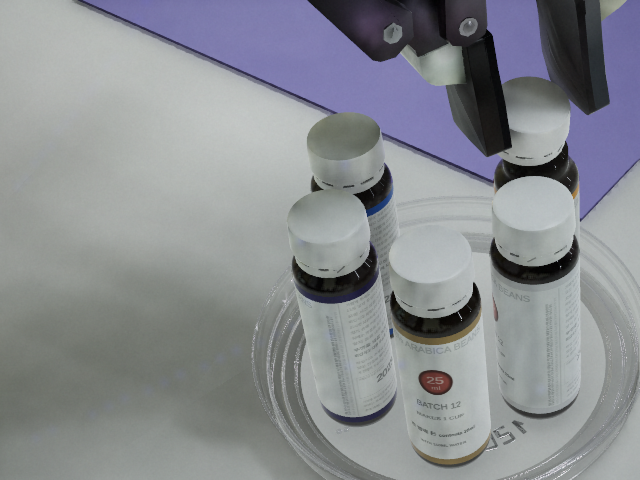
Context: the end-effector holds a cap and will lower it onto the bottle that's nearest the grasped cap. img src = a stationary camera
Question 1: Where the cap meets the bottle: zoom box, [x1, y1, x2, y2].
[450, 80, 610, 240]
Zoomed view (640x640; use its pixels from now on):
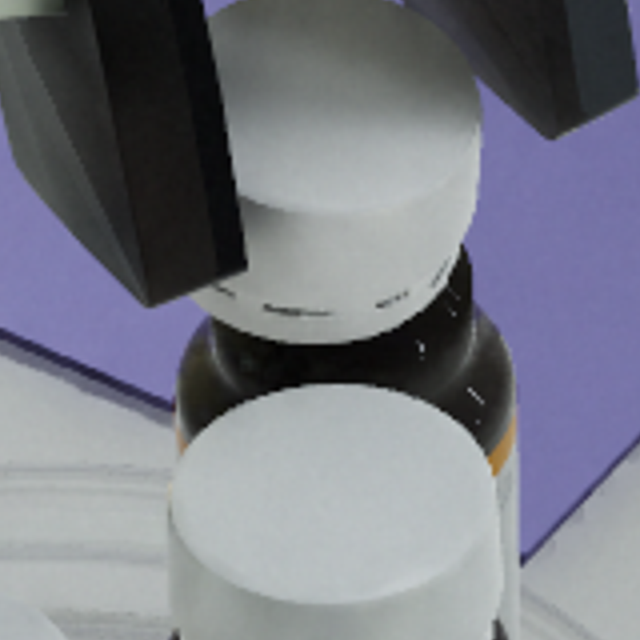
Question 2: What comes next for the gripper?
Swing the cap's upper end 6° left and 8° farther from the camera, pivoting on its bottom. Shift the cap 2 mm right and 3 mm farther from the camera. Then push it straight on.
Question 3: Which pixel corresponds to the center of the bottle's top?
[340, 279]
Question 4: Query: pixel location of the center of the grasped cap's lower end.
[307, 231]
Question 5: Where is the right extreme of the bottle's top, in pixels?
[473, 273]
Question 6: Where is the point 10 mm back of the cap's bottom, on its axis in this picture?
[318, 132]
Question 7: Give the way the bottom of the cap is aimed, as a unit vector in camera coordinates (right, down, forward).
[0.04, 0.61, 0.79]
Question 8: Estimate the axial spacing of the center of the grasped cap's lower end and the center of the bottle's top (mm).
8
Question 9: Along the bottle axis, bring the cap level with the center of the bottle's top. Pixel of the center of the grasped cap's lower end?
[310, 313]
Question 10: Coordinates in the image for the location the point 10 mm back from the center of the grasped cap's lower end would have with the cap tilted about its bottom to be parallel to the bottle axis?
[302, 118]
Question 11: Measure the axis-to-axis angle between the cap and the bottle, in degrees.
10
